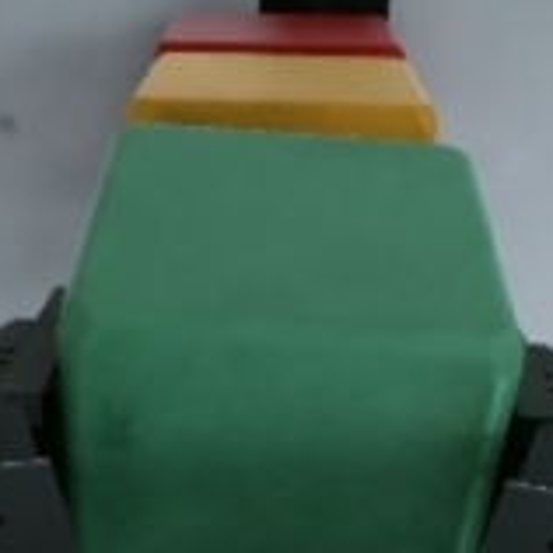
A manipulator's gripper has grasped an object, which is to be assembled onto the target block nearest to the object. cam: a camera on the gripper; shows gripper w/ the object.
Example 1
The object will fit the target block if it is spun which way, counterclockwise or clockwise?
counterclockwise
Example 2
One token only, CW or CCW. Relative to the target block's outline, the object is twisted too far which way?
CW
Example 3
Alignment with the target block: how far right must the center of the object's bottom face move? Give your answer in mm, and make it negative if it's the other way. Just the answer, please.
-1
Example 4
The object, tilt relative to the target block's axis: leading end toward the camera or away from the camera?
toward
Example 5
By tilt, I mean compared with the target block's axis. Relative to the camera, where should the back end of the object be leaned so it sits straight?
Toward the camera
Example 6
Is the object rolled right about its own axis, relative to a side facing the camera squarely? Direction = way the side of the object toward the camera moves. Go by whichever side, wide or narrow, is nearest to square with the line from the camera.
yes
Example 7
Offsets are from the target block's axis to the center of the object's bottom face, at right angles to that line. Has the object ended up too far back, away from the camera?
No
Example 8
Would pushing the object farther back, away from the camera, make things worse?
No
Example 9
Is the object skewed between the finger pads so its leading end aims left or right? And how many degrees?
left, 1 degree
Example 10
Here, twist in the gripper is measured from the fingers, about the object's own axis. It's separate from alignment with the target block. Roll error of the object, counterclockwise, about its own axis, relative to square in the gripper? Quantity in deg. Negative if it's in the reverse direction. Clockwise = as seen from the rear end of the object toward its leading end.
-2
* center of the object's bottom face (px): [283, 282]
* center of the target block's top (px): [279, 256]
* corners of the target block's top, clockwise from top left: [126, 102], [438, 111], [415, 392], [136, 386]
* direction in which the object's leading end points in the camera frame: [0.00, -0.62, 0.78]
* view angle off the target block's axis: 19 degrees
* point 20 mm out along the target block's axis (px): [278, 301]
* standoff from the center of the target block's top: 18 mm
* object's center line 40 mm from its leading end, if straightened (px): [282, 403]
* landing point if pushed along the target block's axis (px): [283, 244]
